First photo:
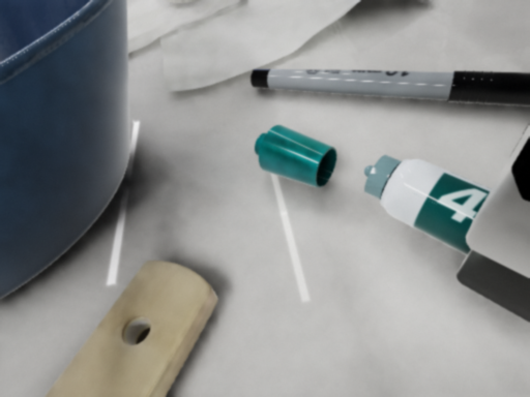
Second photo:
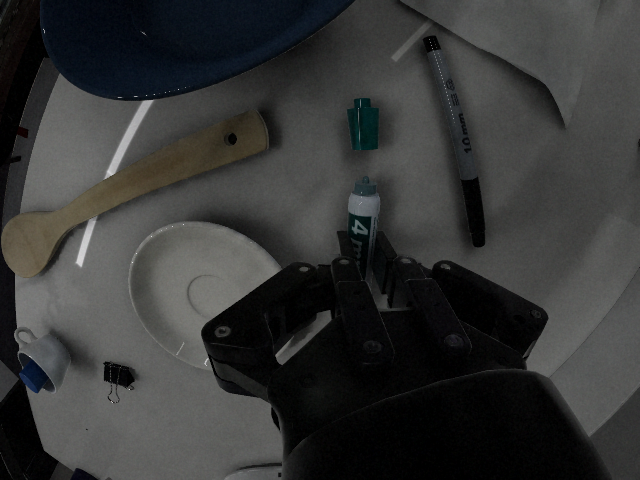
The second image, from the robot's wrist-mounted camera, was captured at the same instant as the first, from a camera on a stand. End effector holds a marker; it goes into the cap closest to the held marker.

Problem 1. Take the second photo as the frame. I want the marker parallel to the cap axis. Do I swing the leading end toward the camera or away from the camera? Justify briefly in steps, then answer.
Leading end at (366, 176)
50 mm back along its center line: (359, 258)
If it were straight, that would be at (368, 260)
The difference has a component of 1.4 px away from the camera
At about 0.74 px/mm, that's 1.4 / 0.74 = 1.9 mm
Its rear end leans asin(1.9 / 50) = 2° that way, so its leading end points toward the camera
Final answer: away

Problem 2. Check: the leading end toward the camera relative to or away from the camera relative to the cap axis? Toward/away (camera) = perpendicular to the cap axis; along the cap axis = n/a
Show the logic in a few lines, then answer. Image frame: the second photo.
The second photo: leading end at (366, 176), cap at (365, 149)
The first photo: leading end at (364, 169), cap at (326, 167)
Let g be the gap along the axis, d the offset away from the second photo's camera, and s the offset to the right in the second photo
s ≈ -0.1 mm
In the second photo it looks 14.5 mm out along the axis: 1.0 g - 0.07 d = 14.5
In the first photo it looks -3.6 mm across the axis (down is positive): 0.53 d - 0.85 s = -3.6
Solving: g = 14.0 mm, d = -7.0 mm
Final answer: toward

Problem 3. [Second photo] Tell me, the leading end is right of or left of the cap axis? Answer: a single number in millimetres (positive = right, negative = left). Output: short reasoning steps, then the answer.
Leading end at (366, 176), cap at (365, 149)
Gap along the axis ≈ 14.0 mm
Pushed straight in, it lands at (365, 150)
Its miss has a component of 0.2 px left
Scale that way ≈ 1.86 px/mm
Offset = 0.2 / 1.86 = 0.1 mm
Final answer: -0.1
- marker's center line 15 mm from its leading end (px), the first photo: (412, 191)
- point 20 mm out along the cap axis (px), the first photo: (383, 188)
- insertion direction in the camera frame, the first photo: [-0.79, -0.37, 0.50]
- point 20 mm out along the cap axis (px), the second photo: (366, 184)
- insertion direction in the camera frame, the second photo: [-0.08, -0.93, -0.37]
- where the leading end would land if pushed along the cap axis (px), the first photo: (324, 154)

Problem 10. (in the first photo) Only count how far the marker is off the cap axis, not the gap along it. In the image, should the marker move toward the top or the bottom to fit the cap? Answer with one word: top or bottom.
bottom

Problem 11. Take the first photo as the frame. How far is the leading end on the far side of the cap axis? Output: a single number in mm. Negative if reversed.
-5.9

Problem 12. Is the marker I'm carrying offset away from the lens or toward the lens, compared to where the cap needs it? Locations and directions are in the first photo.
It's offset toward the lens.
